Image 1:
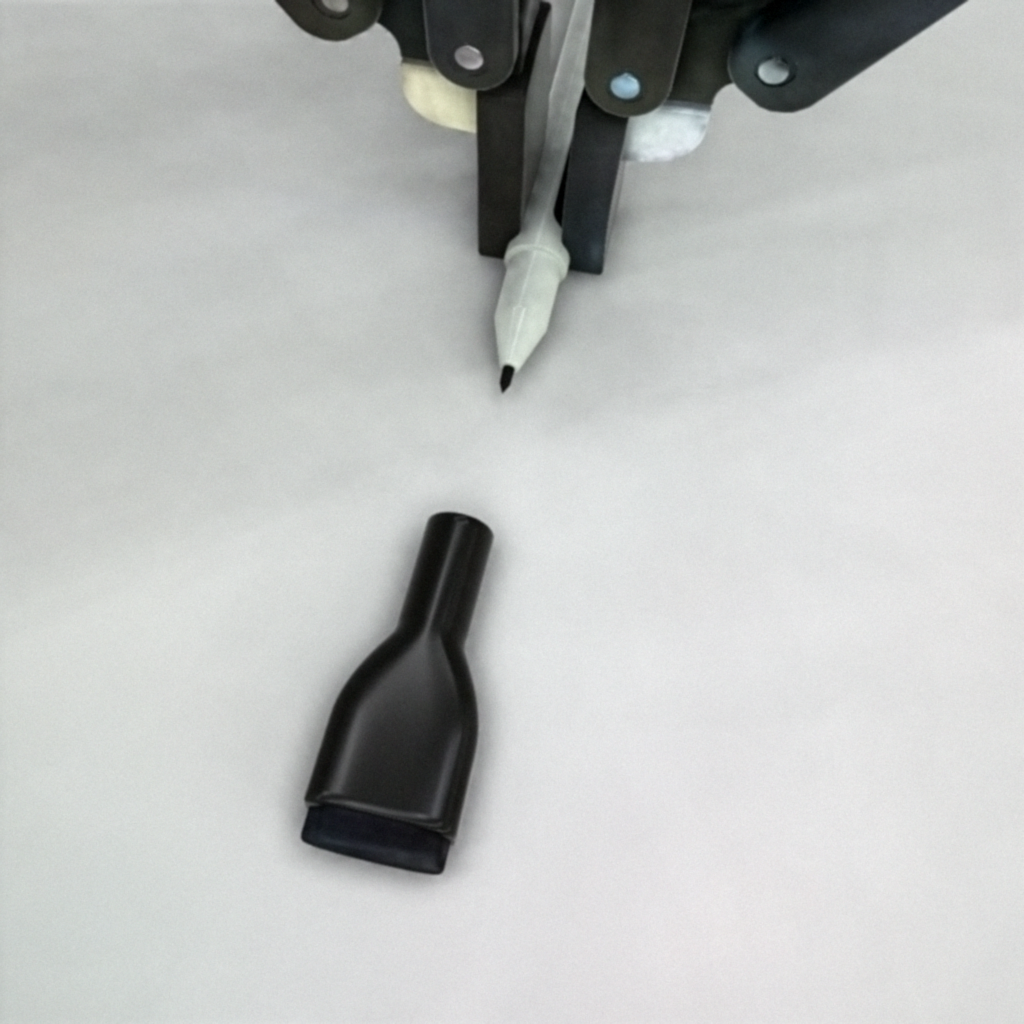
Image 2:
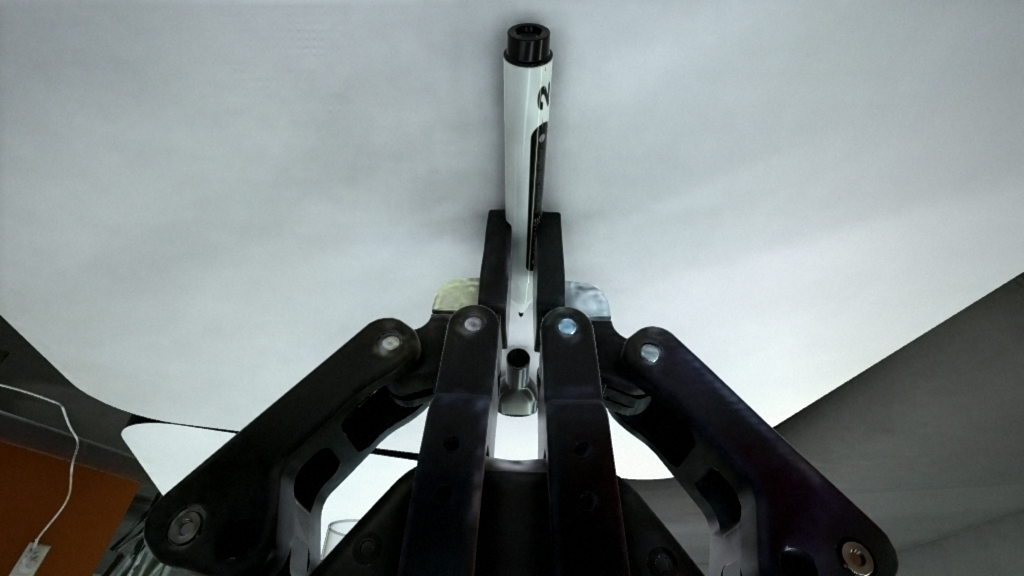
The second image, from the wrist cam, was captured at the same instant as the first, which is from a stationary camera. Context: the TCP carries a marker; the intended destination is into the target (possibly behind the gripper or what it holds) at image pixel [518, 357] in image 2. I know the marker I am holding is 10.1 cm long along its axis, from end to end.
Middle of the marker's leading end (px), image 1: (502, 394)
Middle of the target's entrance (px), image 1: (461, 528)
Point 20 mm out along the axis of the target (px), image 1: (492, 414)
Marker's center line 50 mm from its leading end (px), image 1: (563, 160)
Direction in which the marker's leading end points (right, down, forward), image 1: [-0.21, 0.87, -0.45]
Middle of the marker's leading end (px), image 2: (520, 317)
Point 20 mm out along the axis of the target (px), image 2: (519, 329)
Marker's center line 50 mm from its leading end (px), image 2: (523, 216)
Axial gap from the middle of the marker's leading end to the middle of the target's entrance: 25.2 mm
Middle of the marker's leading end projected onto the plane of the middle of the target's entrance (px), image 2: (519, 353)
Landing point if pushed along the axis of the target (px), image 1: (463, 534)
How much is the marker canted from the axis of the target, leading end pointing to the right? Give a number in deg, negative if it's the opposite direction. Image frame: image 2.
1
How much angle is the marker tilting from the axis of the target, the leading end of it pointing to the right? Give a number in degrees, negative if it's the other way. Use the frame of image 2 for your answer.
1
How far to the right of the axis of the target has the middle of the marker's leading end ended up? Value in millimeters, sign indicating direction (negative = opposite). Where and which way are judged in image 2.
0.3
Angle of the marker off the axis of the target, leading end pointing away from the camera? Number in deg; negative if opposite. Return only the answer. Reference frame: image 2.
1
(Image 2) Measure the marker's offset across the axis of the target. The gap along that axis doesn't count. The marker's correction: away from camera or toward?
Toward the camera.
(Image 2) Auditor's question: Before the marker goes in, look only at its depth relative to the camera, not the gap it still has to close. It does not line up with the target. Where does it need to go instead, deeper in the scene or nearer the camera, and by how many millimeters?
Nearer the camera, 1.9 mm
